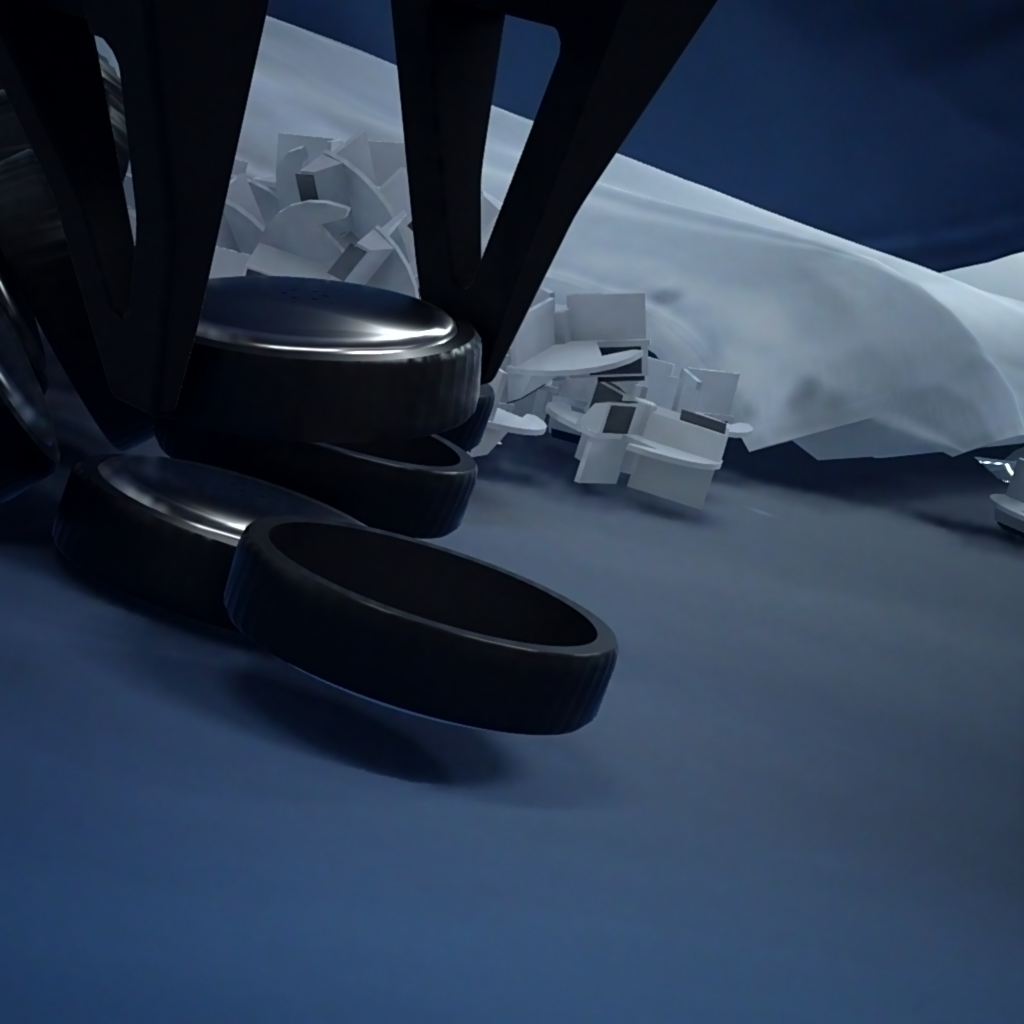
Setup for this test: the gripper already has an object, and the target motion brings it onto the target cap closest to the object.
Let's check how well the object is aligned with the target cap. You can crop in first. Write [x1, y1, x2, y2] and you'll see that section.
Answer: [0, 180, 520, 700]
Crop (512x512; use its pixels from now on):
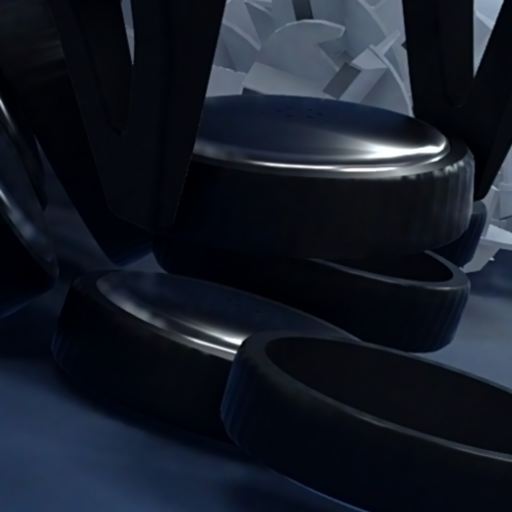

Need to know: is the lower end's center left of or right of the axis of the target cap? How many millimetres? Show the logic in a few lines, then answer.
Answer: Lower end at (292, 211), target cap at (248, 305)
Gap along the axis ≈ 17.2 mm
Pushed straight on, it lands at (261, 311)
Its miss has a component of 14.2 px right
Scale that way ≈ 6.19 px/mm
Offset = 14.2 / 6.19 = 2.3 mm
Final answer: right, 2.3 mm

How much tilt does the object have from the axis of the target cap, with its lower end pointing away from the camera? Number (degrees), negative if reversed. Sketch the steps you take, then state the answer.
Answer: If it were straight, the object would be seen about 81° from end-on
It's seen about 76° from end-on
Its upper end leans 81 - 76 = 5° toward the camera, so its lower end points away from the camera
Final answer: 5

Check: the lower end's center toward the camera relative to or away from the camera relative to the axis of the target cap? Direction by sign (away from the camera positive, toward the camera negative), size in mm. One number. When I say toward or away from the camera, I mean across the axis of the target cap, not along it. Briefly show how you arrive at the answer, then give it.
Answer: Lower end at (292, 211), target cap at (248, 305)
Gap along the axis ≈ 17.2 mm
Pushed straight on, it lands at (261, 311)
Its miss has a component of 2.5 px toward the camera
Scale that way ≈ 1.17 px/mm
Offset = 2.5 / 1.17 = 2.1 mm
Final answer: -2.1

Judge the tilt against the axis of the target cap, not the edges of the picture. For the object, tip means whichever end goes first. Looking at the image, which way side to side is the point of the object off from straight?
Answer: Right

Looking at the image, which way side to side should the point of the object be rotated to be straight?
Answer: Left
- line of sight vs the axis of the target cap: 79°
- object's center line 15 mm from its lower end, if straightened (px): (320, 123)
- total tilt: 14°
